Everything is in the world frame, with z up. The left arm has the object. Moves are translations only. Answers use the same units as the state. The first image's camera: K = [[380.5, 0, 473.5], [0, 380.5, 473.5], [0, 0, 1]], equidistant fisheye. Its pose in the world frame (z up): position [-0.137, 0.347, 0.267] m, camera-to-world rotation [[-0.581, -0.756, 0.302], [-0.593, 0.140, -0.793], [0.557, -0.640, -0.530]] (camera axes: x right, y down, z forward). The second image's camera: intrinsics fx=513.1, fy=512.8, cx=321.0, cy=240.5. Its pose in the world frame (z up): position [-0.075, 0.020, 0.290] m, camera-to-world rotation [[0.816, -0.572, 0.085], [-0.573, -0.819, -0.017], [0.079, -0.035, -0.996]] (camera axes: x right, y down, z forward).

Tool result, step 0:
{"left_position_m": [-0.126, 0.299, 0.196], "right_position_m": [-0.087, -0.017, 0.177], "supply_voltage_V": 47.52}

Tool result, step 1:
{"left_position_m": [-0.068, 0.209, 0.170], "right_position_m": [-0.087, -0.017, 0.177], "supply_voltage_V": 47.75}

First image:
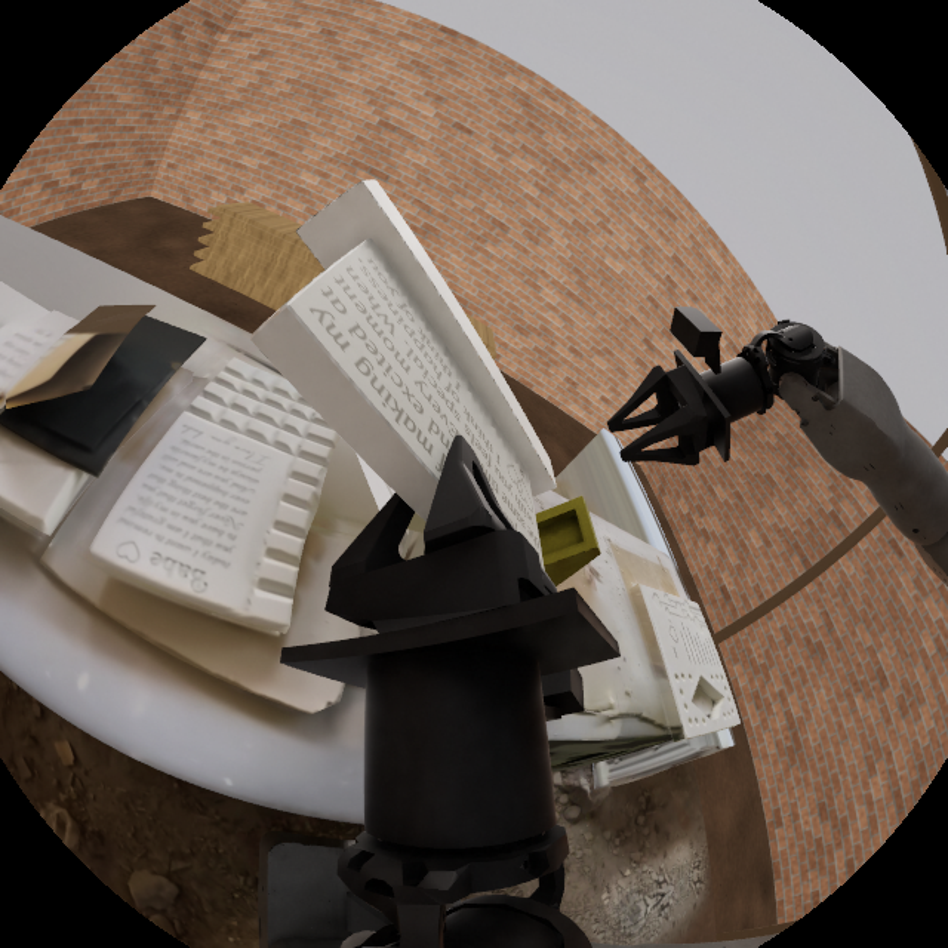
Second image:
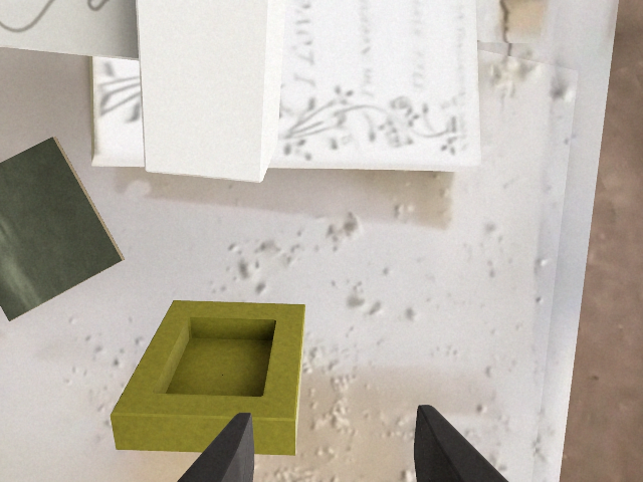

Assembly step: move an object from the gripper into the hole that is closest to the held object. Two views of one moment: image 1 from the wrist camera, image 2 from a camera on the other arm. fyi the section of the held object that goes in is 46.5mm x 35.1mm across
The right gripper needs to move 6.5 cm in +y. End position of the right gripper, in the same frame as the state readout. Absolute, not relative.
[-0.087, 0.048, 0.177]
